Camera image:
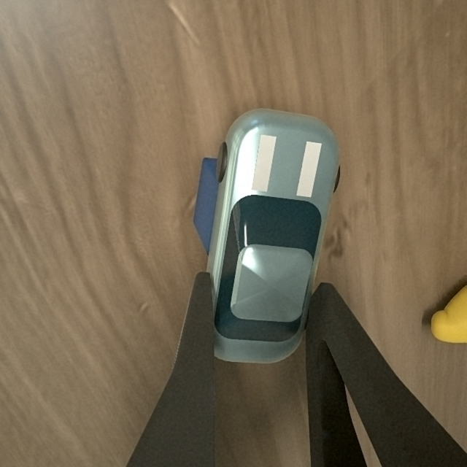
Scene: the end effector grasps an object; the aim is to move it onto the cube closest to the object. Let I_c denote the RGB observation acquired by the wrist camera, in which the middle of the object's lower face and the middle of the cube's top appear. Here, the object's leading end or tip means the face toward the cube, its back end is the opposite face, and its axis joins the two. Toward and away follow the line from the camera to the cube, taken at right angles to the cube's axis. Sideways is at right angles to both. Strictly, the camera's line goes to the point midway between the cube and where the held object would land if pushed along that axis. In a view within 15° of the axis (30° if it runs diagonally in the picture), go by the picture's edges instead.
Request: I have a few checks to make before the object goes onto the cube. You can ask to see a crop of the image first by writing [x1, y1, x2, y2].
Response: [70, 70, 350, 350]
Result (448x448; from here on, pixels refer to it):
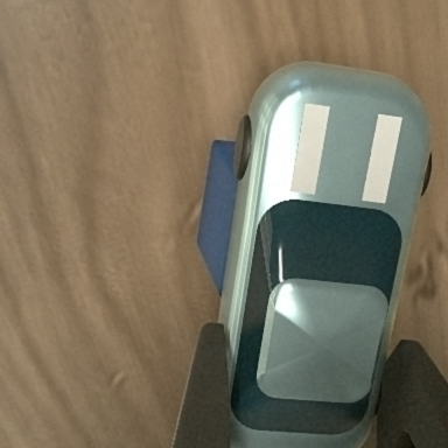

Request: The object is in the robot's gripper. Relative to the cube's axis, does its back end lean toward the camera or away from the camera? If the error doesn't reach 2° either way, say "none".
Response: toward

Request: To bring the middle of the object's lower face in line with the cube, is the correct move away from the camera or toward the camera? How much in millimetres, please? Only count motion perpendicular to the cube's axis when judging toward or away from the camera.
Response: toward, 0.1 mm

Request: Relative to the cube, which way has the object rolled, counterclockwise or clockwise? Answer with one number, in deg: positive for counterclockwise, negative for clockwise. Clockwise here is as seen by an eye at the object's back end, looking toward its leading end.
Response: -1
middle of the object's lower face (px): (304, 267)
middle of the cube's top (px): (291, 246)
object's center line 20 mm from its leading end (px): (330, 303)
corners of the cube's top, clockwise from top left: (238, 179), (366, 188), (337, 303), (217, 302)
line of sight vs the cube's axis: 32°
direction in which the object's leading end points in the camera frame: [-0.15, -0.28, 0.95]
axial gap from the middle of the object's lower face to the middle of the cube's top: 8.5 mm
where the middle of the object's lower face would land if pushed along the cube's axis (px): (290, 247)
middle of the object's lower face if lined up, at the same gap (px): (305, 266)
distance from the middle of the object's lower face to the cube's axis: 0.2 mm
